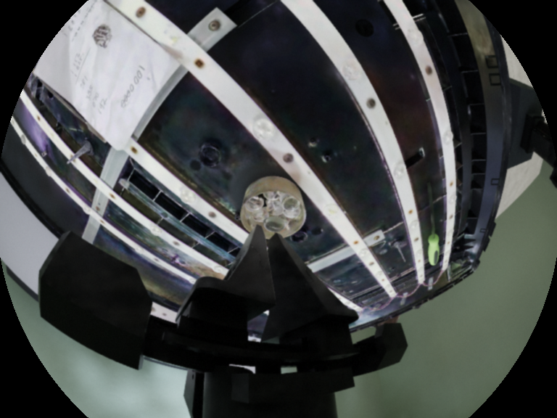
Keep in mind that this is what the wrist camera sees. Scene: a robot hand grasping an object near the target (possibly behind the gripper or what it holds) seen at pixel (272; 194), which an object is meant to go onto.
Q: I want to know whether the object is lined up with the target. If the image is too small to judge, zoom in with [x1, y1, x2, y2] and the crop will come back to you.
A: [230, 170, 330, 270]
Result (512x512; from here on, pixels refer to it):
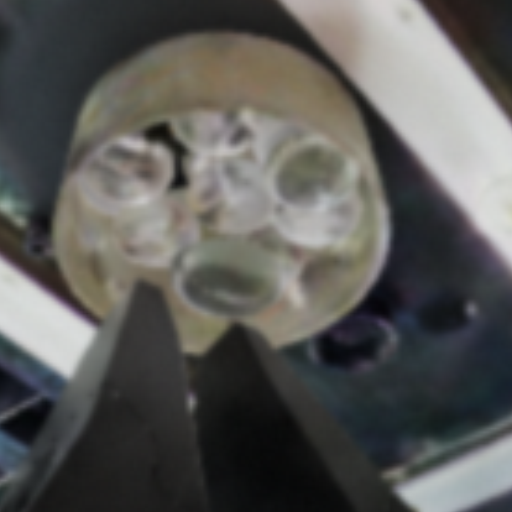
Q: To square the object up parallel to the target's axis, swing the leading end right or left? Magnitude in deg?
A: 8° left
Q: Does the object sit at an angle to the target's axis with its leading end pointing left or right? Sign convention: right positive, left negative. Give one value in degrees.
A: 8
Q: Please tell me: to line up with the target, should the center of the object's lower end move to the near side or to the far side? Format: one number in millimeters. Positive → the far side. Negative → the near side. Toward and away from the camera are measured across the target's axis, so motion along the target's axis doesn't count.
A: 0
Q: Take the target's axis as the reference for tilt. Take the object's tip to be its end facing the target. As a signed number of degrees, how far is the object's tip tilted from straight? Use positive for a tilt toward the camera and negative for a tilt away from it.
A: +12°
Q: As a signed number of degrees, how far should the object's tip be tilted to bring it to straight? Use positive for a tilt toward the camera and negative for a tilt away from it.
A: -12°
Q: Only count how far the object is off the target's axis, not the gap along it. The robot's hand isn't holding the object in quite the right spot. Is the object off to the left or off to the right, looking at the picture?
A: It's off to the right.
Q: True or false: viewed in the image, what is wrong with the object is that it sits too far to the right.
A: True
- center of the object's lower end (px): x=228, y=272
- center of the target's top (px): x=218, y=128
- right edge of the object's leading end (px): x=287, y=277
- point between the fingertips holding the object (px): x=187, y=319
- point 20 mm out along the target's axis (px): x=220, y=212
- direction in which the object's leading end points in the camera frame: [0.10, -0.79, 0.60]
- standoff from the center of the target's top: 32 mm
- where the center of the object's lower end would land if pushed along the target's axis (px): x=224, y=128
